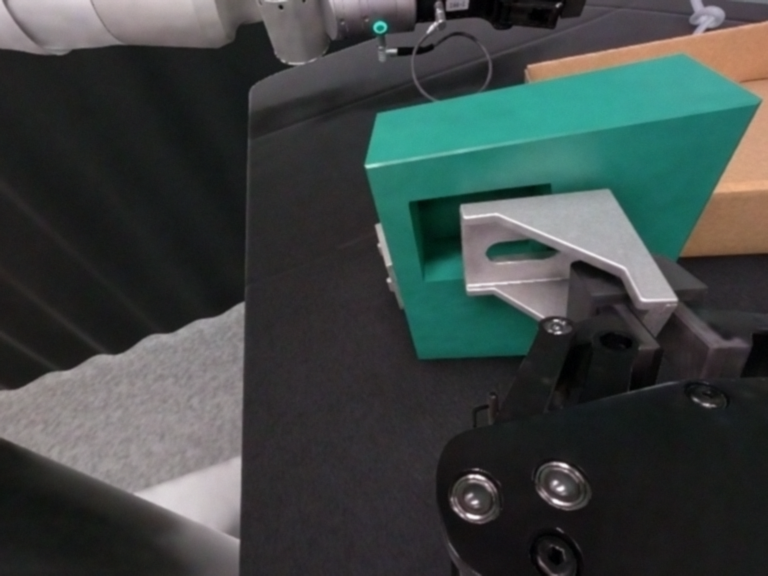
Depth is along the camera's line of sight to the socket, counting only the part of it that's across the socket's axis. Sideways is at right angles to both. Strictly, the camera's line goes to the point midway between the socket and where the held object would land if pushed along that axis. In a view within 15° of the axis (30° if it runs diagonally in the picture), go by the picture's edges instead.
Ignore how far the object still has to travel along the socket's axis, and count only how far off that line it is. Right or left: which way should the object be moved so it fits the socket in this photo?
left

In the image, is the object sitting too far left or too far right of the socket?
Right
